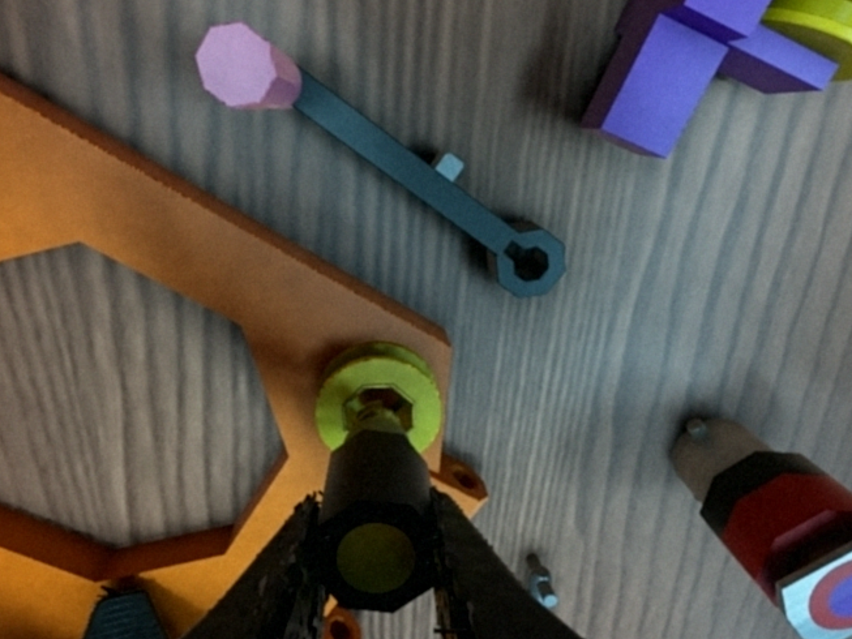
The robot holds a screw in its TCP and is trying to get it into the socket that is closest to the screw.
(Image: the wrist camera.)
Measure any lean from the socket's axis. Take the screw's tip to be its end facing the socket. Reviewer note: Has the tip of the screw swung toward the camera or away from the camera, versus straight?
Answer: The tip has swung 9° away from the camera.
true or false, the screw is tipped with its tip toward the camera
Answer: false
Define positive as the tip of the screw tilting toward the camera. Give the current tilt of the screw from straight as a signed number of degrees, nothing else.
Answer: -9
